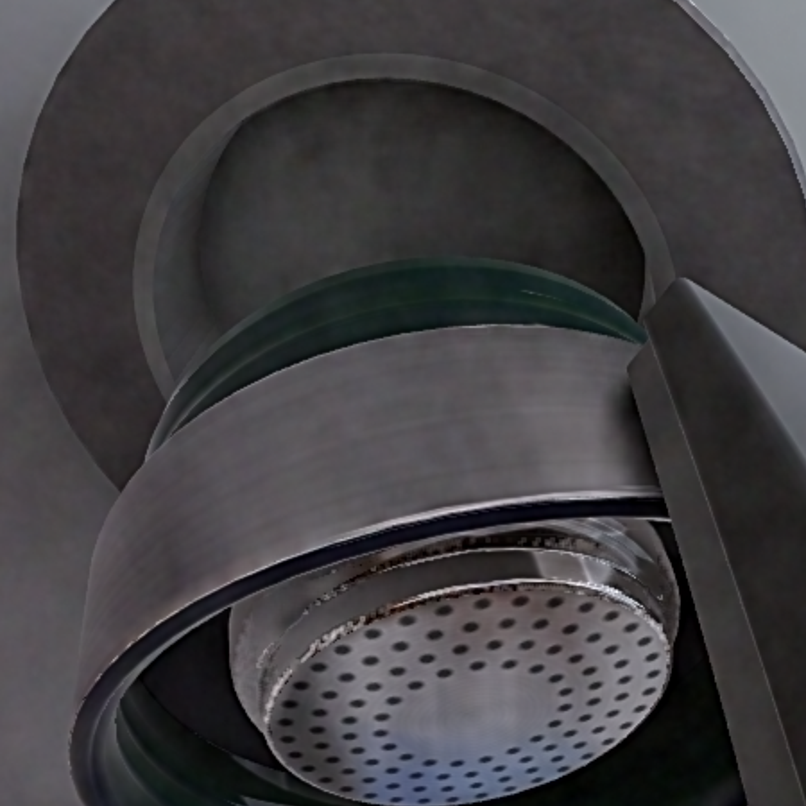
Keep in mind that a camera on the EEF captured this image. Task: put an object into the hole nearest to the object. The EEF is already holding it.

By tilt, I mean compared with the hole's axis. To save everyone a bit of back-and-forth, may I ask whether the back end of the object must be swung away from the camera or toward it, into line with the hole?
Toward
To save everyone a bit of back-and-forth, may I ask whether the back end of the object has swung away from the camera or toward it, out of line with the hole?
Away
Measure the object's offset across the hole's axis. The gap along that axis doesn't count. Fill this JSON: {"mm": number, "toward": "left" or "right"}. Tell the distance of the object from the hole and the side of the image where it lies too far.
{"mm": 7.8, "toward": "right"}
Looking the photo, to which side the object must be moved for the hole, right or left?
Left
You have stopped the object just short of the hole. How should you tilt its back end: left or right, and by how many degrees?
Left, 17°
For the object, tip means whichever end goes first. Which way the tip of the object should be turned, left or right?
It should be turned to the right.
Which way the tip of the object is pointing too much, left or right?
It points too much to the left.
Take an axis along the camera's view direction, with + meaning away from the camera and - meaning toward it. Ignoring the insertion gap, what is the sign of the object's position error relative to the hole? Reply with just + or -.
+
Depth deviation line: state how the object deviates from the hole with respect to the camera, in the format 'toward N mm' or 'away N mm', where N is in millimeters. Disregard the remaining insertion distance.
away 9.6 mm
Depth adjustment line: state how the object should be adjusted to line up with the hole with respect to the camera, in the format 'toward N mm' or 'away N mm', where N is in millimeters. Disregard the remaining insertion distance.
toward 9.6 mm
